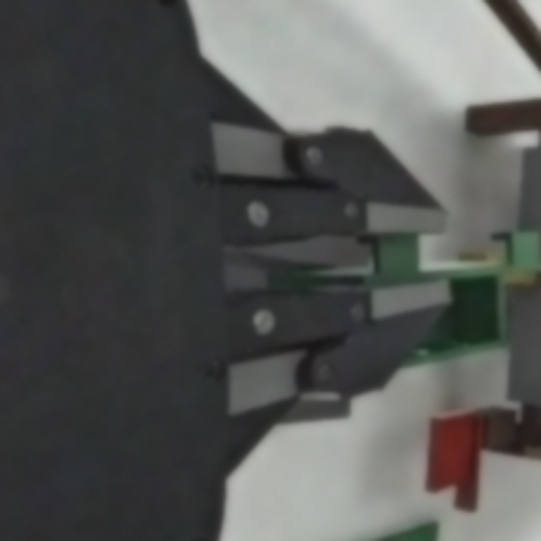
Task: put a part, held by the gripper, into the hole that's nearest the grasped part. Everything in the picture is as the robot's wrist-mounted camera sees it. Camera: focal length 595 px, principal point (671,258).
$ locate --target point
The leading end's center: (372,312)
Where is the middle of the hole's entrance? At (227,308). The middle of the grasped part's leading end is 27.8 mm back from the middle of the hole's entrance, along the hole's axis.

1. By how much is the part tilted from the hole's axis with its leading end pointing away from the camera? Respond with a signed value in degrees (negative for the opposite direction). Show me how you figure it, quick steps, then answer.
Leading end at (372,312)
50 mm back along its center line: (466,318)
If it were straight, that would be at (488,319)
The difference has a component of 20.1 px toward the camera
At about 2.28 px/mm, that's 20.1 / 2.28 = 8.8 mm
Its back end leans asin(8.8 / 50) = 10° that way, so its leading end points away from the camera
Answer: 10
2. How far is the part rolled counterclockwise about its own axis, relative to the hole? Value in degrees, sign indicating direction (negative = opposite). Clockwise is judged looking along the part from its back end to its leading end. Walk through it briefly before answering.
Across its leading end, its midline runs from (370,267) to (375,356)
Matched to the hole, that would run from (379,268) to (366,357)
So it's rolled about 11° counterclockwise
Answer: 11
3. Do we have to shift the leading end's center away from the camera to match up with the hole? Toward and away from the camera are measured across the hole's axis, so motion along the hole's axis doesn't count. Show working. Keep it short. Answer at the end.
Leading end at (372,312), hole at (227,308)
Gap along the axis ≈ 27.8 mm
Pushed straight in, it lands at (317,308)
Its miss has a component of 89.0 px away from the camera
Scale that way ≈ 2.95 px/mm
Offset = 89.0 / 2.95 = 30.2 mm
Answer: no
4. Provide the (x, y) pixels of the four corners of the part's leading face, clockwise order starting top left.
(265,274), (450,263), (454,341), (271,376)
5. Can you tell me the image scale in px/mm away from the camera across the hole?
3.4
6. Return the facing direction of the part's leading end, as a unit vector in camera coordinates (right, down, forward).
[-0.83, 0.01, 0.55]
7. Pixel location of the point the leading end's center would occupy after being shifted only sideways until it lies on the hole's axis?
(285,311)
